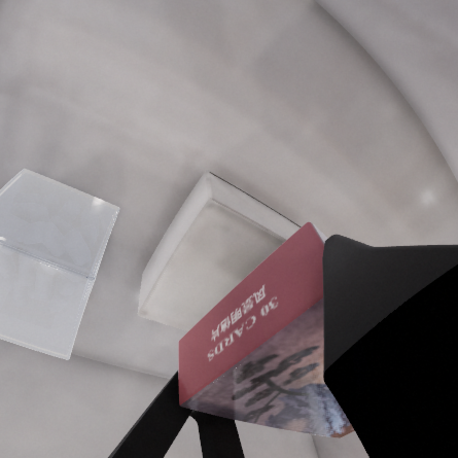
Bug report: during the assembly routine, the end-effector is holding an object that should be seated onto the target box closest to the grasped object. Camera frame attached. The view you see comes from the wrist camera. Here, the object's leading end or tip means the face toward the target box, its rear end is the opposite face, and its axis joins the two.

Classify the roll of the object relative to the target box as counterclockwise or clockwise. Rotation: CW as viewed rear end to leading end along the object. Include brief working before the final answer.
Across its leading end, its midline runs from (267, 375) to (382, 294)
Matched to the target box, that would run from (273, 377) to (378, 290)
So it's rolled about 7° clockwise
=> clockwise

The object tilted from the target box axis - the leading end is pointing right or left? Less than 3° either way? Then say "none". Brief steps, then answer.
Leading end at (320, 339)
10 mm back along its center line: (329, 362)
If it were straight, that would be at (330, 362)
The difference has a component of 0.6 px left
At about 2.98 px/mm, that's 0.6 / 2.98 = 0.2 mm
Its rear end leans asin(0.2 / 10) = 1° that way, so its leading end points right
=> none

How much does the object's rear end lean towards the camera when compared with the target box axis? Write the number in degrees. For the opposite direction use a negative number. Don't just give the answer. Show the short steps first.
If it were straight, the object would be seen about 58° from end-on
It's seen about 56° from end-on
Its rear end leans 58 - 56 = 2° closer to the camera, so its leading end points farther from the camera
=> 2

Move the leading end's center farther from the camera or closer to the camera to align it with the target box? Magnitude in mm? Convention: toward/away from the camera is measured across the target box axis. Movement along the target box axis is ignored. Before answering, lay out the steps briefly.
Leading end at (320, 339), target box at (316, 326)
Gap along the axis ≈ 21.7 mm
Pushed straight on, it lands at (303, 296)
Its miss has a component of 32.7 px closer to the camera
Scale that way ≈ 1.44 px/mm
Offset = 32.7 / 1.44 = 22.7 mm
=> 22.7 mm farther
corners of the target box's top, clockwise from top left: (211, 196), (424, 331), (357, 380), (134, 317)
